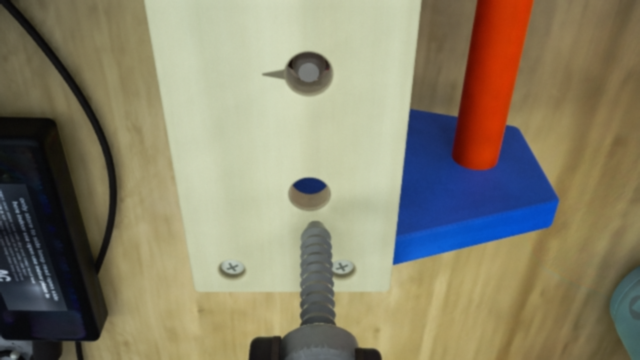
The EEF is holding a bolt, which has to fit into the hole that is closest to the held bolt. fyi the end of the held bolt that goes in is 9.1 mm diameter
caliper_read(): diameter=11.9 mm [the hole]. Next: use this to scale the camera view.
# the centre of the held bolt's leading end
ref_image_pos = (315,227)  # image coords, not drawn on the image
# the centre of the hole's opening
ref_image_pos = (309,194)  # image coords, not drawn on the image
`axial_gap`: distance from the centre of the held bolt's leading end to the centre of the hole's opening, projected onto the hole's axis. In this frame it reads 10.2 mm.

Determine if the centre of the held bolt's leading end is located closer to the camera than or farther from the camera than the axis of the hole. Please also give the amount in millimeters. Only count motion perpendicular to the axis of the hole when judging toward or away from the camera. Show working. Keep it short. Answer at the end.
Leading end at (315,227), hole at (309,194)
Gap along the axis ≈ 10.2 mm
Pushed straight in, it lands at (315,206)
Its miss has a component of 11.5 px farther from the camera
Scale that way ≈ 2.55 px/mm
Offset = 11.5 / 2.55 = 4.5 mm
=> 4.5 mm farther
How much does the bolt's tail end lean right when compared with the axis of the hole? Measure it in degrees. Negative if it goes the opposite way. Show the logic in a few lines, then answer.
Leading end at (315,227)
30 mm back along its center line: (317,308)
If it were straight, that would be at (315,303)
The difference has a component of 2.1 px right
At about 3.89 px/mm, that's 2.1 / 3.89 = 0.5 mm
Its tail end leans asin(0.5 / 30) = 1° that way, so its leading end points left
=> +1
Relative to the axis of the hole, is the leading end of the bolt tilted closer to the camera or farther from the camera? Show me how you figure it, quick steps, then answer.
Leading end at (315,227)
30 mm back along its center line: (317,308)
If it were straight, that would be at (315,303)
The difference has a component of 5.4 px farther from the camera
At about 2.67 px/mm, that's 5.4 / 2.67 = 2.0 mm
Its tail end leans asin(2.0 / 30) = 4° that way, so its leading end points closer to the camera
=> closer
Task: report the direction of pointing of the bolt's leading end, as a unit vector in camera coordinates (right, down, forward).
[-0.02, -0.64, 0.77]
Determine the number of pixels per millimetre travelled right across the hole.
3.2
